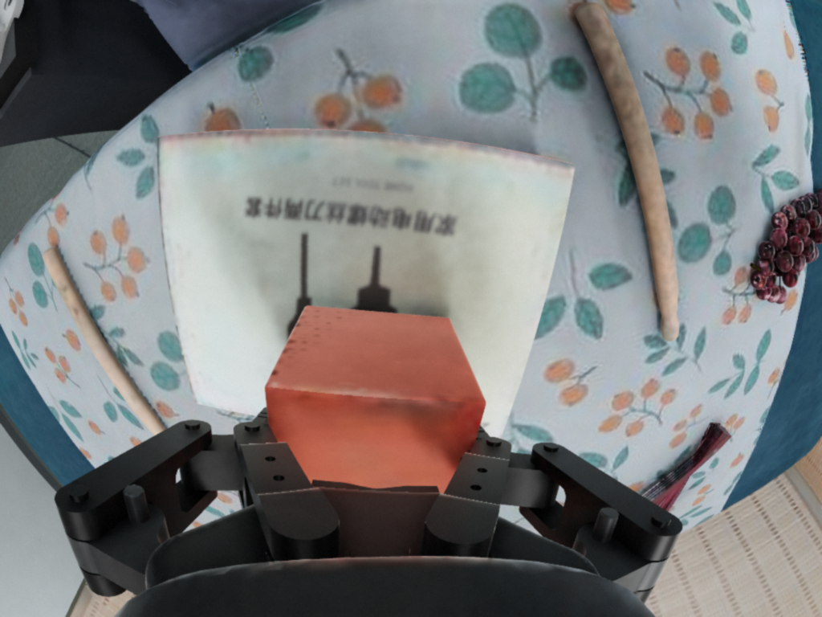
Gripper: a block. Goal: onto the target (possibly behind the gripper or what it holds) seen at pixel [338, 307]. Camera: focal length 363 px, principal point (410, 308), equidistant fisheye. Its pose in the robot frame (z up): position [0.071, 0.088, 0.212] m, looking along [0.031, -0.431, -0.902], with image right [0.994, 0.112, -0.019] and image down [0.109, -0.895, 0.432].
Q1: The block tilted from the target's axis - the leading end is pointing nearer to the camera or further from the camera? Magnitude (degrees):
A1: Further, 5.5 degrees
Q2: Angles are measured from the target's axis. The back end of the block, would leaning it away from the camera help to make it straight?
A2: Yes
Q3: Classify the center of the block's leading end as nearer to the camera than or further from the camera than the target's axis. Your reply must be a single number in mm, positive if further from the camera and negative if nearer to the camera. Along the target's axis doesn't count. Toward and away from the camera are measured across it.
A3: 25.5
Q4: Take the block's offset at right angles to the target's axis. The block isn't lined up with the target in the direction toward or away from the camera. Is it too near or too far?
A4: Too far
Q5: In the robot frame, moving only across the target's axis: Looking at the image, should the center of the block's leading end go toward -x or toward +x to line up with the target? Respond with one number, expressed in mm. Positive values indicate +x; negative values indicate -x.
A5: -19.7
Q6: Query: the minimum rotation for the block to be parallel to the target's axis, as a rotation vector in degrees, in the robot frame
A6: [5, -5, 0]
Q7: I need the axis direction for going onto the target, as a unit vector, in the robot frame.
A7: [0.00, 0.00, -1.00]
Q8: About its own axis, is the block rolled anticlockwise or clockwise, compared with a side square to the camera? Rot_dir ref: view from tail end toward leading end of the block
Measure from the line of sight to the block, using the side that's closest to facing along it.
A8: Clockwise
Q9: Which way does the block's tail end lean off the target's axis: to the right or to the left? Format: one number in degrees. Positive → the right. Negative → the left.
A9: 3.9
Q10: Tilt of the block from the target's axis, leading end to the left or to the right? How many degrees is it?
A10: Left, 3.9 degrees
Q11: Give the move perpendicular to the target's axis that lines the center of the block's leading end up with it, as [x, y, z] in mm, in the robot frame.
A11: [-19.7, 30.3, 0.0]
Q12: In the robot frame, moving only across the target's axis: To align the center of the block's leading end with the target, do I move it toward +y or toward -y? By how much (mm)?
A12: +y, 30.3 mm
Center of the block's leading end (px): (372, 374)
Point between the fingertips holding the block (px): (370, 426)
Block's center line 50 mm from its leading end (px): (370, 441)
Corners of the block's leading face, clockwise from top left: (304, 304), (450, 316), (429, 429), (306, 421)
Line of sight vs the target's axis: 28.3 degrees
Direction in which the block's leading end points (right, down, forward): [-0.08, -0.37, 0.93]
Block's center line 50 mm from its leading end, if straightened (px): (359, 447)
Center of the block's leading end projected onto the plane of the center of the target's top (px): (374, 364)
